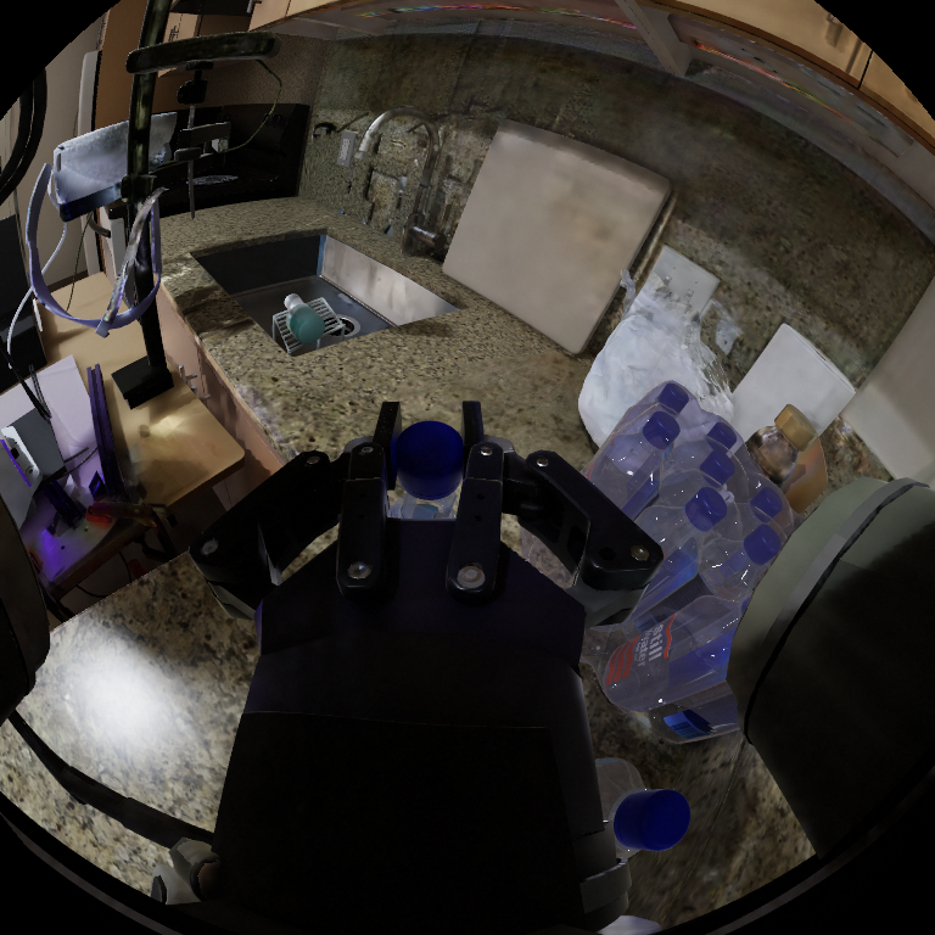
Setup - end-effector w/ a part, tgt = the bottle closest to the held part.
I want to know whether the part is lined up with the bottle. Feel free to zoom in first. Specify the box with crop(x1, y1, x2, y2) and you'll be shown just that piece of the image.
crop(360, 420, 490, 550)
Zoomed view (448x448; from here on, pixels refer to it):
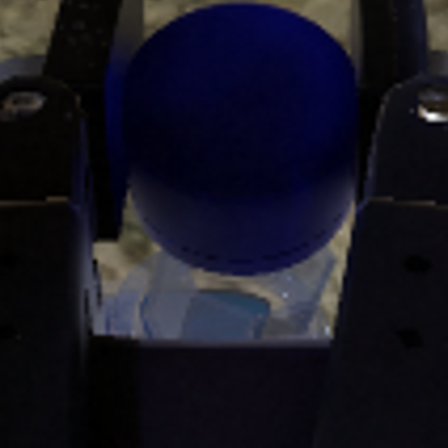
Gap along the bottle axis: 12.2 mm
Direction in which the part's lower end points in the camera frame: [-0.07, 0.55, 0.83]
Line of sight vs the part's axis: 33 degrees
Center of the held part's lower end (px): (242, 178)
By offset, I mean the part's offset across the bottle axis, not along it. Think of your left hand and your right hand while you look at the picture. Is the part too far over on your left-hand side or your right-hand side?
It's too far over on the left-hand side.
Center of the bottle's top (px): (251, 250)
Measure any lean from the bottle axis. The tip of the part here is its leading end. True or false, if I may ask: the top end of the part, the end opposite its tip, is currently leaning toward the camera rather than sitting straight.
True
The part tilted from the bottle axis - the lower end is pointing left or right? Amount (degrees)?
10 degrees right
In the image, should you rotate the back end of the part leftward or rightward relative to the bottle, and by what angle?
Rightward, 10°
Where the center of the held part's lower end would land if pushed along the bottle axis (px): (223, 236)
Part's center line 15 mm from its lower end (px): (241, 111)
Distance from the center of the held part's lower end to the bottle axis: 4.3 mm
